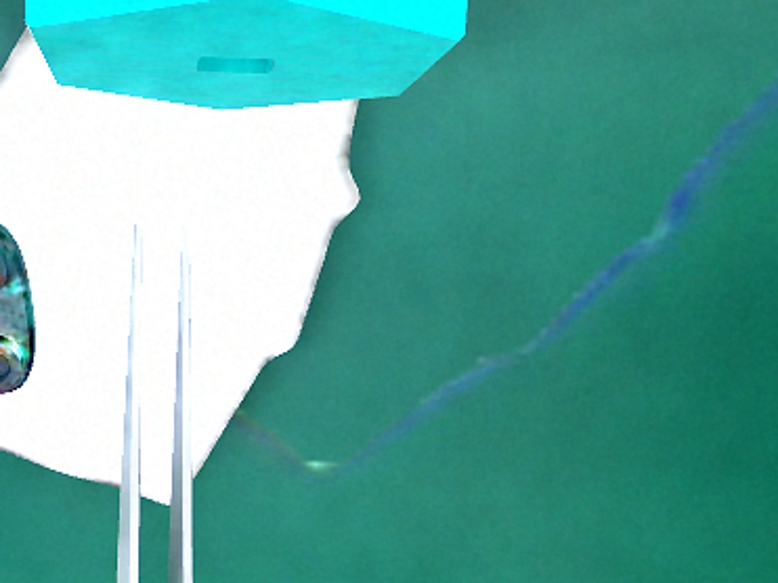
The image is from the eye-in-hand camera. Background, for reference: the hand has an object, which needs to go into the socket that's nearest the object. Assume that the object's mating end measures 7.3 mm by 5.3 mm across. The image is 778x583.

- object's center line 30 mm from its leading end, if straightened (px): (152, 502)
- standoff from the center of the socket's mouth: 1.66 cm
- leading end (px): (162, 224)
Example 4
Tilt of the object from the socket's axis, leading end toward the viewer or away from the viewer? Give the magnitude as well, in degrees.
0 degrees
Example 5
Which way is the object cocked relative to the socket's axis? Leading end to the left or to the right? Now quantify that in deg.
0 degrees
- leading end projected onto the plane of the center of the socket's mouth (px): (167, 64)
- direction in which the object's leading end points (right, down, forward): [0.02, -1.00, -0.07]
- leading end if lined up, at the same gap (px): (228, 226)
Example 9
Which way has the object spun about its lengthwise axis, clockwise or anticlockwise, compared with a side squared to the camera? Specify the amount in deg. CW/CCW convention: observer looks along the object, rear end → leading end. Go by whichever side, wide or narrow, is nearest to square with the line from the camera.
clockwise, 13 degrees
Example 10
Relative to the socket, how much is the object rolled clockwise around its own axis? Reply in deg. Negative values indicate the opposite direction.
14
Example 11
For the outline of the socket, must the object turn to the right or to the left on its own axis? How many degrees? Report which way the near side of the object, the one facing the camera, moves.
left, 14 degrees
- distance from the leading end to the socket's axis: 0.71 cm
